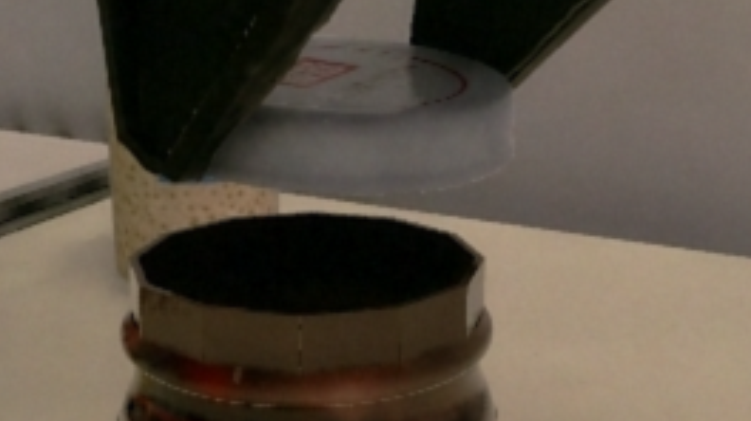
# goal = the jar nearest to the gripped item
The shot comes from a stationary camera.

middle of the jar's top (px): [307, 256]
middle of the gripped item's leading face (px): [326, 138]
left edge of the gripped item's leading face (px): [136, 129]
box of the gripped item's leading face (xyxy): [136, 93, 513, 196]
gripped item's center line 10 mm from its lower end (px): [329, 79]
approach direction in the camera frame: [-0.01, 0.94, 0.34]
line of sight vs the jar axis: 73 degrees
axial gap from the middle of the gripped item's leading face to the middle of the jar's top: 15 mm
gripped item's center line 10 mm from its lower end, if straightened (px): [326, 78]
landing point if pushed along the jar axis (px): [327, 222]
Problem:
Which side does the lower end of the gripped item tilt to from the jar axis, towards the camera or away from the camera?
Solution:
away
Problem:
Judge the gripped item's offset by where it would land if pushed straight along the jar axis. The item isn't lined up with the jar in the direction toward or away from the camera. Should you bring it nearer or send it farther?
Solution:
Nearer
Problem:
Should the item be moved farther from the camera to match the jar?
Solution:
No
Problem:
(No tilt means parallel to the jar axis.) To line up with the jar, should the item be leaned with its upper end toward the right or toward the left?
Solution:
Its upper end should be leaned toward the left.
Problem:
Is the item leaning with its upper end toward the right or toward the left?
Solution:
Its upper end is leaning toward the right.
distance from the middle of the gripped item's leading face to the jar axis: 20 mm
